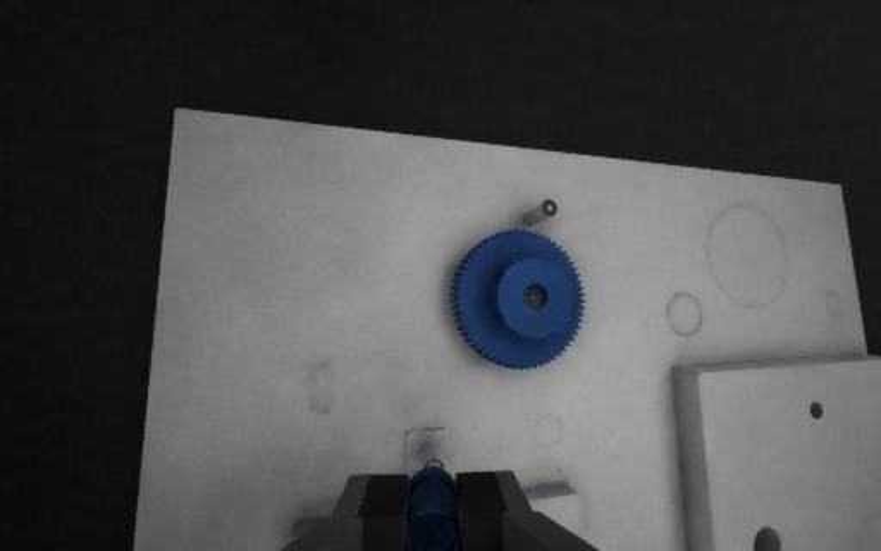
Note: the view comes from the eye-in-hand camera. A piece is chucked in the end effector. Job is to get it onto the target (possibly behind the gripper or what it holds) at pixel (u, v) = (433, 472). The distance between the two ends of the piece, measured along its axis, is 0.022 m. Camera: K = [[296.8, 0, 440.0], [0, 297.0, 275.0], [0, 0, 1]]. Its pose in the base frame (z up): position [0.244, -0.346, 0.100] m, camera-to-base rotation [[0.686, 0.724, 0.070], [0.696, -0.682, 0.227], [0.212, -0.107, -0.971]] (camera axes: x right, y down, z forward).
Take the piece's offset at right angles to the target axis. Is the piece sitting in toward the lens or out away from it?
in
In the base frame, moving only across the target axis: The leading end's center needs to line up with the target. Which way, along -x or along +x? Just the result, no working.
+x
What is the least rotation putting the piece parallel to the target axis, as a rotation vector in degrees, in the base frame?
[-9, 5, 0]
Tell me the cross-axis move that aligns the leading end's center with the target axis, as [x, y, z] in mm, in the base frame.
[10.6, -2.1, 0.0]
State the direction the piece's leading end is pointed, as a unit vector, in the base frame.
[0.09, 0.16, -0.98]
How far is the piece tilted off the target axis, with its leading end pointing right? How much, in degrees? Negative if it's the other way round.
10
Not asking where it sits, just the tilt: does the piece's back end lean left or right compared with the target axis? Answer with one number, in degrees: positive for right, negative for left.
-10
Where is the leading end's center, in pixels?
(431, 492)
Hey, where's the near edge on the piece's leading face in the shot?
(423, 467)
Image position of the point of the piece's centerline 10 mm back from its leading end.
(431, 520)
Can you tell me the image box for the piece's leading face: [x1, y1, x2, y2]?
[405, 466, 457, 519]
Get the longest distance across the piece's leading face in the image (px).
54
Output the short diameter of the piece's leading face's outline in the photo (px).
51
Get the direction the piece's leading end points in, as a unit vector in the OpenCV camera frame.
[-0.04, 0.06, 1.00]
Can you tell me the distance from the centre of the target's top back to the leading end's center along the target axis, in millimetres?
27.2
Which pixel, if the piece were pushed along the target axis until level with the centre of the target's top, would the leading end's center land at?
(417, 447)
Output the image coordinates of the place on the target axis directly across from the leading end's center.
(452, 524)
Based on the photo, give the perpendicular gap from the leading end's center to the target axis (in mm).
10.8
